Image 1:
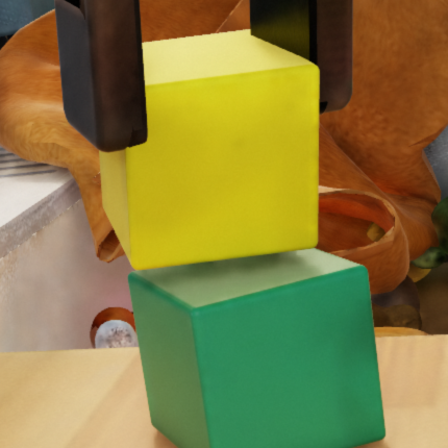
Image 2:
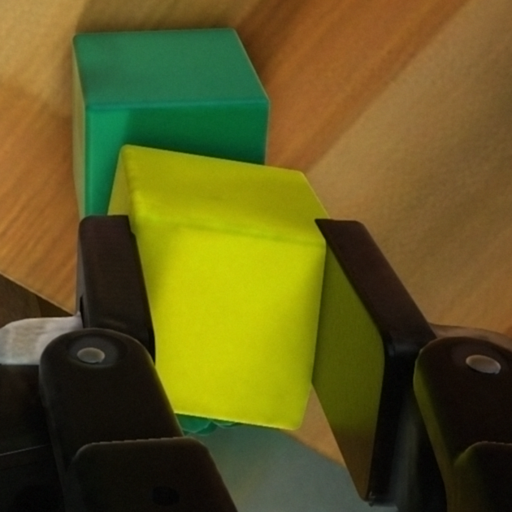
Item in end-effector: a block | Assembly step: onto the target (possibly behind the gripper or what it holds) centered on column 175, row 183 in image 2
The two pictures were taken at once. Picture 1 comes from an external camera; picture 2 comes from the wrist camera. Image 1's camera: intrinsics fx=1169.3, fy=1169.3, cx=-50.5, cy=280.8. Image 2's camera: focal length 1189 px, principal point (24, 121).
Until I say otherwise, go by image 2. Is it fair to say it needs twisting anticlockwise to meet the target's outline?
Yes
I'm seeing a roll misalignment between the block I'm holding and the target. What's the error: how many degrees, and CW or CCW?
10.5° CW
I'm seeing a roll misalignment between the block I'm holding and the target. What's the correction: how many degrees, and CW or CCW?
10.5° CCW
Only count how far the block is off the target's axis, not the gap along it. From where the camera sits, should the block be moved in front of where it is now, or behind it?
in front
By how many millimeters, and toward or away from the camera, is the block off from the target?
7.5 mm away from the camera.
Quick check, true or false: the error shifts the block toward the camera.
False
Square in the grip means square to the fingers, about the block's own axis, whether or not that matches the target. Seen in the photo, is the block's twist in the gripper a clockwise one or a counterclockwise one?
It's a clockwise twist.
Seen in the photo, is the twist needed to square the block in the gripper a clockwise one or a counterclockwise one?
It's a counterclockwise twist.
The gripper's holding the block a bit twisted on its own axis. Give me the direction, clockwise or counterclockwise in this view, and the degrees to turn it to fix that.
Counterclockwise, 7.7°
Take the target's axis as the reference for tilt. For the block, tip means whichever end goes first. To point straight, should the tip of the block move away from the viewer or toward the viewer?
toward
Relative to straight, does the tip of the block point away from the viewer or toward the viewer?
away
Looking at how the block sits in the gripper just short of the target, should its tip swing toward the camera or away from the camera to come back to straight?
Its tip should swing 10.0° toward the camera.
